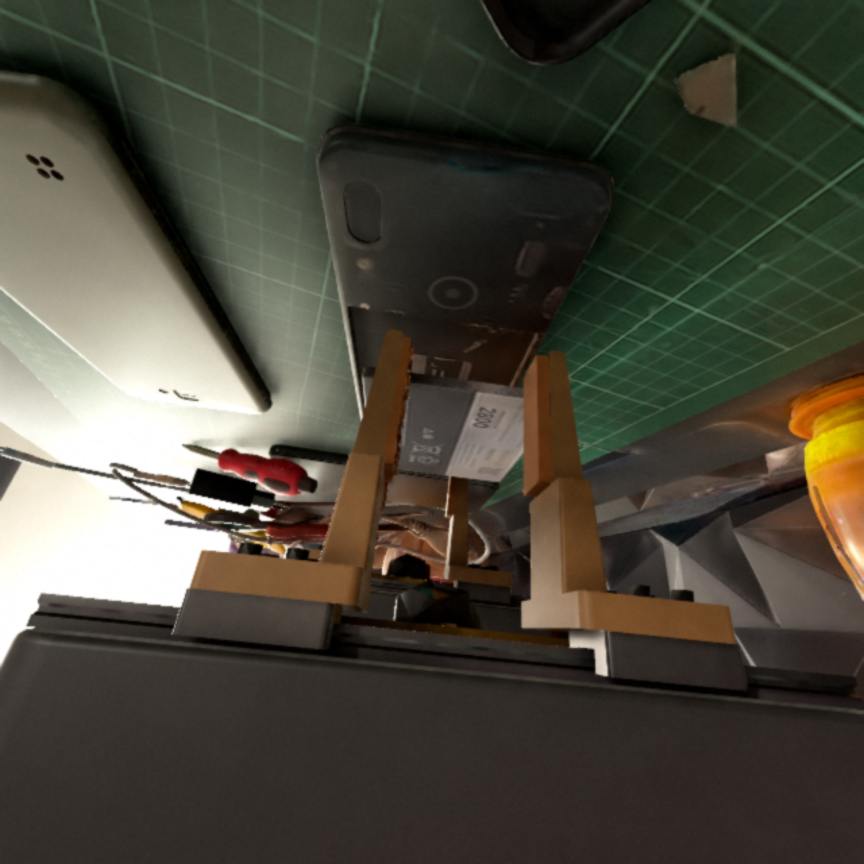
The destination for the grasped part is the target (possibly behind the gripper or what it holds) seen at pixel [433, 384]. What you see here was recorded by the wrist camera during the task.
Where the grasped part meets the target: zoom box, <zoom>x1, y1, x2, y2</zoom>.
<zoom>190, 190, 640, 640</zoom>
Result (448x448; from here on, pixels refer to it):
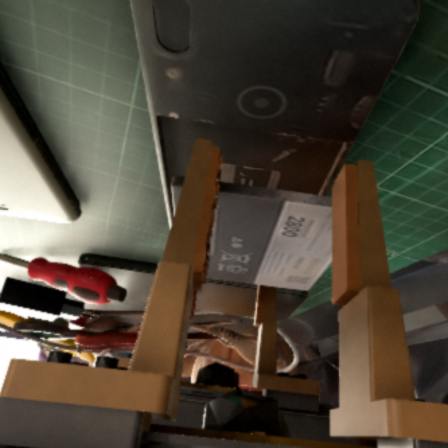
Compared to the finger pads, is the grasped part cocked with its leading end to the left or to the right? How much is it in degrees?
Can't tell exactly from this view: probably between 10 deg left and 21 deg right. A closer look or another angle would help.
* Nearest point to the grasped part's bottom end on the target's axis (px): (235, 244)
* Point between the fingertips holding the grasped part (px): (280, 167)
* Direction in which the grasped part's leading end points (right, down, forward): [0.10, -0.90, 0.42]
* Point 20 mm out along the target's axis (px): (236, 237)
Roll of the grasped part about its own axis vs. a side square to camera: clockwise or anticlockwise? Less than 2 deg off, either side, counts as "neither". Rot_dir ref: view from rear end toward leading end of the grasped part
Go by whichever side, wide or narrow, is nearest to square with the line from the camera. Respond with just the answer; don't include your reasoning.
Clockwise
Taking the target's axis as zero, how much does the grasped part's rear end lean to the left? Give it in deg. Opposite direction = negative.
-1
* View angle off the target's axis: 59 deg
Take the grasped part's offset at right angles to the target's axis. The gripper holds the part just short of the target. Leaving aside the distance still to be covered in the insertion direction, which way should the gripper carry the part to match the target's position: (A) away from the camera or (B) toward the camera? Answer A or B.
A
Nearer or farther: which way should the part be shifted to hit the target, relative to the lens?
Farther
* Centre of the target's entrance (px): (242, 193)
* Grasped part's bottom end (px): (256, 241)
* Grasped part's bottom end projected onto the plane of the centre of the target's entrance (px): (261, 189)
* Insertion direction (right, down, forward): [0.11, -0.90, 0.41]
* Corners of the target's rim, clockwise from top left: (155, 114), (348, 142), (298, 243), (172, 226)
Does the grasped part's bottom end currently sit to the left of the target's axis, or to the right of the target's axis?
Right
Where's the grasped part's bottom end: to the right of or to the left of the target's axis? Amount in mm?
Right, 7.7 mm
